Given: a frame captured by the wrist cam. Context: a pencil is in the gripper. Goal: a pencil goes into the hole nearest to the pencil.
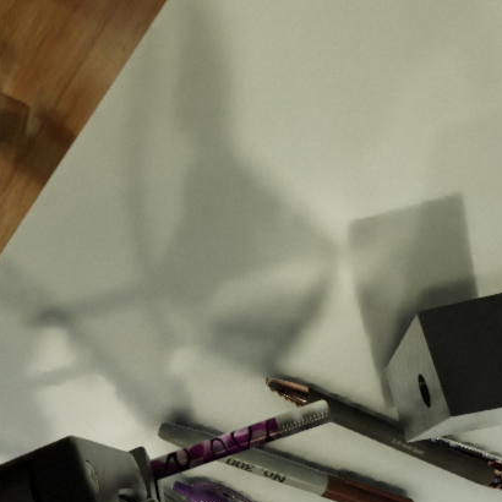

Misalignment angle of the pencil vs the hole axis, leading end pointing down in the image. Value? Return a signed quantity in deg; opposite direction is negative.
-7.7

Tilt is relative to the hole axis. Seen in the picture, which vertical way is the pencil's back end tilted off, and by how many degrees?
Down, 7.7°

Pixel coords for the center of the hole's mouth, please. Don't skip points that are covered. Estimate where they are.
(424, 390)

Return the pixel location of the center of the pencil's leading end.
(328, 409)

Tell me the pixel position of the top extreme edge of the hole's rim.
(419, 373)

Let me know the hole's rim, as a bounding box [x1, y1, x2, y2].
[418, 373, 430, 407]

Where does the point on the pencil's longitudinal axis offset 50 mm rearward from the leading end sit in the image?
(196, 455)

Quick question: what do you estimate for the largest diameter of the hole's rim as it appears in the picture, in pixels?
35 px

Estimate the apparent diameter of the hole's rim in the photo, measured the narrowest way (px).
8 px

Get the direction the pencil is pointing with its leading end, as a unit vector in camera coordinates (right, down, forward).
[0.93, -0.35, -0.13]

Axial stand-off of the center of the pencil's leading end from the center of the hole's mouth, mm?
32.5 mm

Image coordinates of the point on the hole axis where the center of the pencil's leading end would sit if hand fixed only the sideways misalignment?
(328, 409)

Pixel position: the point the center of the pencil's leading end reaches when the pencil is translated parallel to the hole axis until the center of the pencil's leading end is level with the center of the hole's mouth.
(425, 390)

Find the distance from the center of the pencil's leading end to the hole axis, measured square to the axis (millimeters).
1.9 mm

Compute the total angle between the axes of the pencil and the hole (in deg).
8.1°
